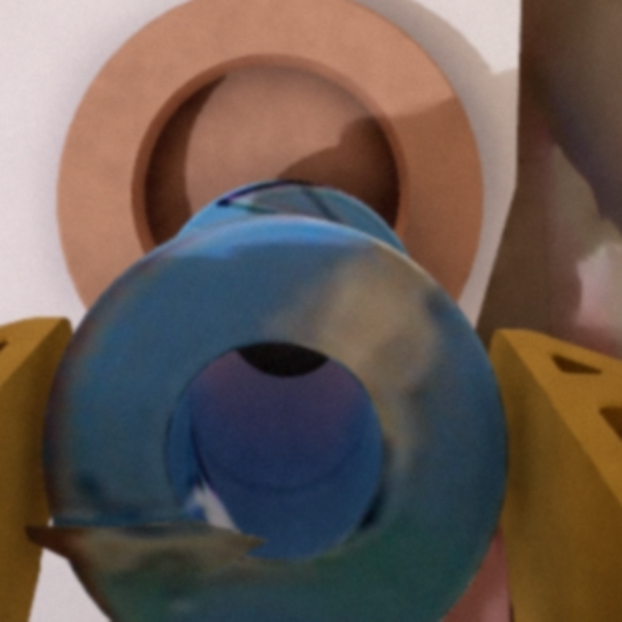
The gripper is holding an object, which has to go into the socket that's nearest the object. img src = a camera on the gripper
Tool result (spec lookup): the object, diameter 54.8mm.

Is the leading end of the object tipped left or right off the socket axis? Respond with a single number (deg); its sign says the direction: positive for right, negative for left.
1
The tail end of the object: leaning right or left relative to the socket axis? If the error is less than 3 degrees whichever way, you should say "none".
none
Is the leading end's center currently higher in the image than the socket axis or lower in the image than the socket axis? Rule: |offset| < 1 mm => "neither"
Lower
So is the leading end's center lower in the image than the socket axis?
Yes
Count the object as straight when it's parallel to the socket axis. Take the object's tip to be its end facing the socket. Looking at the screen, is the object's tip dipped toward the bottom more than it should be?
No
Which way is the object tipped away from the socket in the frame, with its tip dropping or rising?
rising
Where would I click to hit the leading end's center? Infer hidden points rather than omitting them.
(286, 315)
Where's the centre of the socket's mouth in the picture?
(270, 189)
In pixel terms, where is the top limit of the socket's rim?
(271, 53)
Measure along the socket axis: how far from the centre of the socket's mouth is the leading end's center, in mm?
Unclear from nearly end-on: roughly 0 to 11 mm. A side view would help.
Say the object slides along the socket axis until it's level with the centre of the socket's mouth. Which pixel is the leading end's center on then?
(286, 309)
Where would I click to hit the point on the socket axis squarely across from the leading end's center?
(269, 189)
